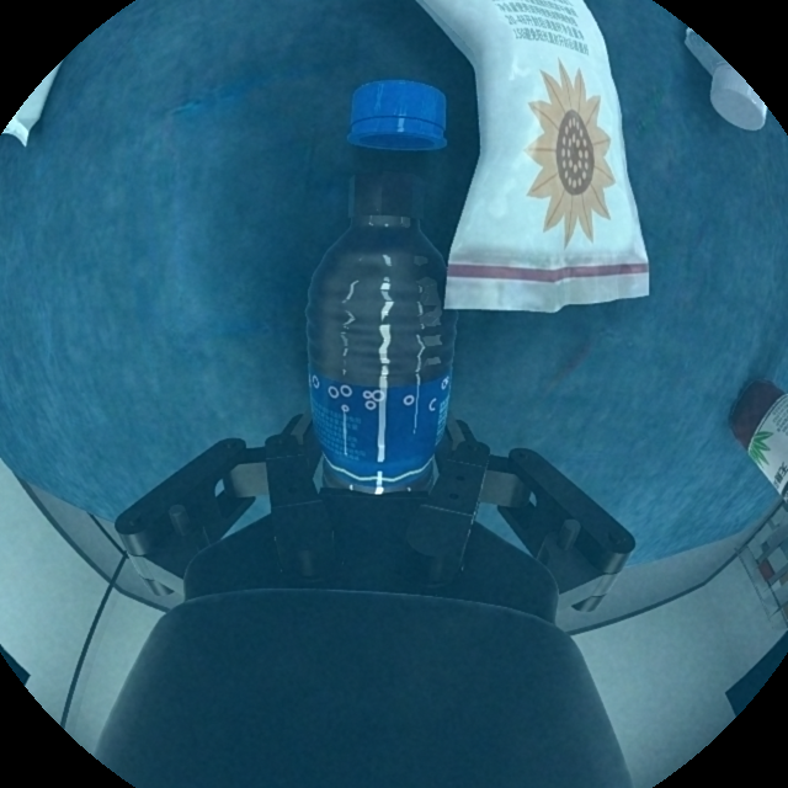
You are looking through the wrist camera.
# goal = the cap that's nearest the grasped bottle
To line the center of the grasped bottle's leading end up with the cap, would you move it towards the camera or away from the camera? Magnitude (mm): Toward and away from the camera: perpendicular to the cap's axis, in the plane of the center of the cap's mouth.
Unclear from this view: probably between 9 mm towards and 1 mm away. I'd look again from closer, or from another side.

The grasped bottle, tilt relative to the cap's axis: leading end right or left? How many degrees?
1 deg left

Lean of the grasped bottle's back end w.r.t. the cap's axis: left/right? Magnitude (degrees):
1 deg right

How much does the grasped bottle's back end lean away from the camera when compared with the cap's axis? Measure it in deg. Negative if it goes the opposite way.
-7

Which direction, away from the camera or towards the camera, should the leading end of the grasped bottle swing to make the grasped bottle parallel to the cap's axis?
Towards

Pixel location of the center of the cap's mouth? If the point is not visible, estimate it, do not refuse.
(396, 142)

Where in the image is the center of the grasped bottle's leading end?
(386, 179)

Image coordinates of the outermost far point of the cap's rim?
(396, 148)

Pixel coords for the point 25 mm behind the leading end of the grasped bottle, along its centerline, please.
(384, 246)

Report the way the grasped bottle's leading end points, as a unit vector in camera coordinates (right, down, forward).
[0.04, -0.90, -0.44]

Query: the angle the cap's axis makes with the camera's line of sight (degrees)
78

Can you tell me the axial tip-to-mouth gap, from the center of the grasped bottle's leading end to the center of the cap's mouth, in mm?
13

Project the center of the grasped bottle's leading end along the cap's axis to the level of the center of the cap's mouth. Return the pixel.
(388, 143)

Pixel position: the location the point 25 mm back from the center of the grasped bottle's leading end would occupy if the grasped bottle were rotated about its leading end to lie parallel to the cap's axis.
(383, 246)

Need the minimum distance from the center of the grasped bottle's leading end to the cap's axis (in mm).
5
